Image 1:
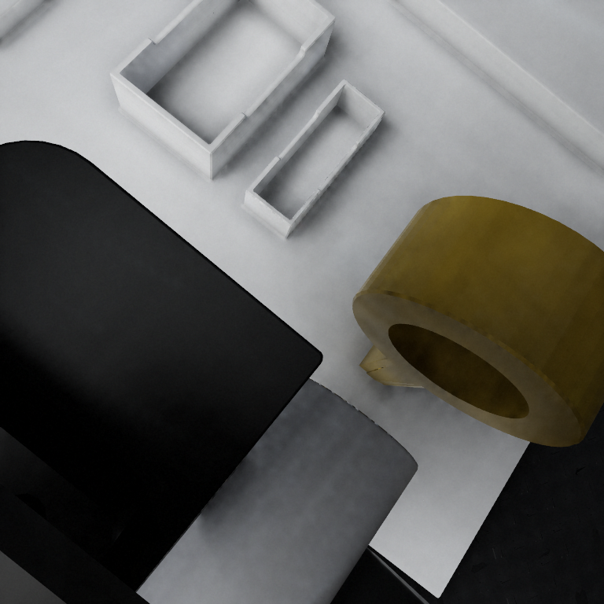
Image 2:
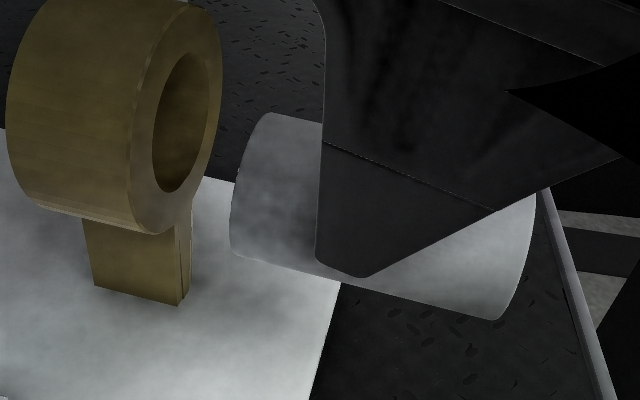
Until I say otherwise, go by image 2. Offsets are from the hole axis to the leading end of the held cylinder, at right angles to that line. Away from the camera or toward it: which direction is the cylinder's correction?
Away from the camera.
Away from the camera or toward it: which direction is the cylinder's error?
Toward the camera.
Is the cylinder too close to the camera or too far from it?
Too close
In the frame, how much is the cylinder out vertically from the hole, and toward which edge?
10.1 mm, toward the bottom edge
